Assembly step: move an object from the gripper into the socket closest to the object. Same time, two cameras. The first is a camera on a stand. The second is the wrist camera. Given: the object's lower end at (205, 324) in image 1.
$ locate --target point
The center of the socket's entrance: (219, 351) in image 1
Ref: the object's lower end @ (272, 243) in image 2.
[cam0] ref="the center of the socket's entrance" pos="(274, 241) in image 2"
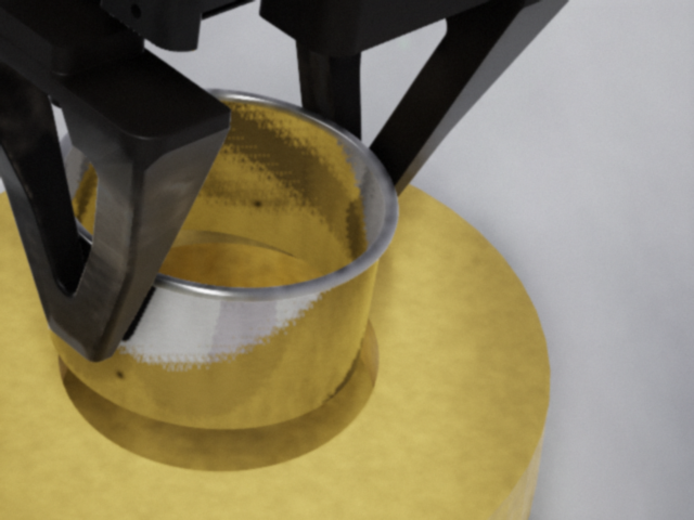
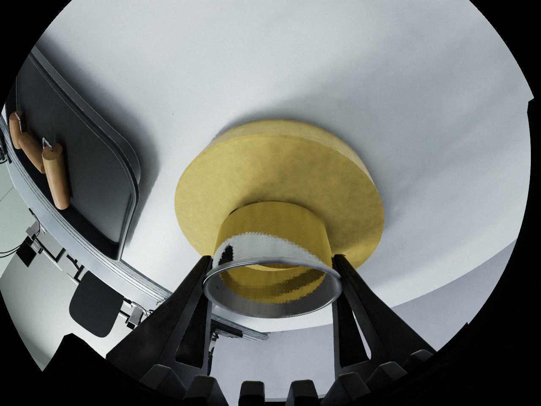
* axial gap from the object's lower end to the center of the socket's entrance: 5.4 mm
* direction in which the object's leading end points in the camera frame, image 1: [-0.14, 0.79, 0.60]
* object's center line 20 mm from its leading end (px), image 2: (272, 272)
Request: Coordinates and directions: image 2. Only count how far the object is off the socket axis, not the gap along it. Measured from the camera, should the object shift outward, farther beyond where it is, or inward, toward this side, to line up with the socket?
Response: Outward
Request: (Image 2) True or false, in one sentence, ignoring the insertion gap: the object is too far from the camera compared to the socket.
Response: False, it is not too far from the camera.
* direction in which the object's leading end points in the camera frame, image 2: [0.00, -0.63, 0.77]
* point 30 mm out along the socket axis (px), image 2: (266, 282)
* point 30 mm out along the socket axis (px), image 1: (221, 246)
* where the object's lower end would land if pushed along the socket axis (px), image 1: (205, 342)
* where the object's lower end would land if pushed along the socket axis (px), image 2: (273, 237)
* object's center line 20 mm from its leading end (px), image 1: (216, 247)
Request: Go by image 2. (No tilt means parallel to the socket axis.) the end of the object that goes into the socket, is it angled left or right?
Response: left
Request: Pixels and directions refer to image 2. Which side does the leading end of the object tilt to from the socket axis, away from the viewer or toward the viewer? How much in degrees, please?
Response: away, 1 degree
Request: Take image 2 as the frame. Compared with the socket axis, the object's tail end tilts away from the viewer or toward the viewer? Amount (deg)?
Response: toward, 1 degree
